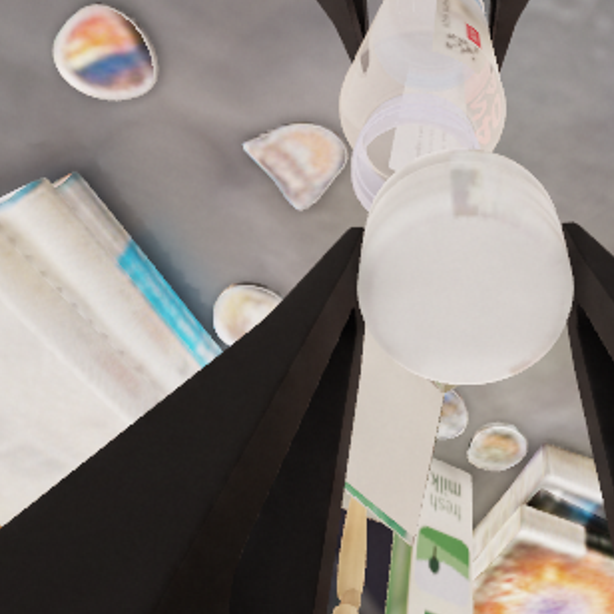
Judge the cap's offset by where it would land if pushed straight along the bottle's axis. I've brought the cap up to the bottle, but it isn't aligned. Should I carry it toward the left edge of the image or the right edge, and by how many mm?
The left edge, 11.9 mm
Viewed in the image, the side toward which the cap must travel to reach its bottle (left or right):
Left
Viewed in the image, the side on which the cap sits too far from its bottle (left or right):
Right
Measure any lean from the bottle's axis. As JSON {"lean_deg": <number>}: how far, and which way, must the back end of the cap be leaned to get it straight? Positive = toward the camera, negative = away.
{"lean_deg": -5}
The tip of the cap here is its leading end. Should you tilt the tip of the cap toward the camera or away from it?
toward
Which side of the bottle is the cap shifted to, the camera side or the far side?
The camera side, 4.0 mm.
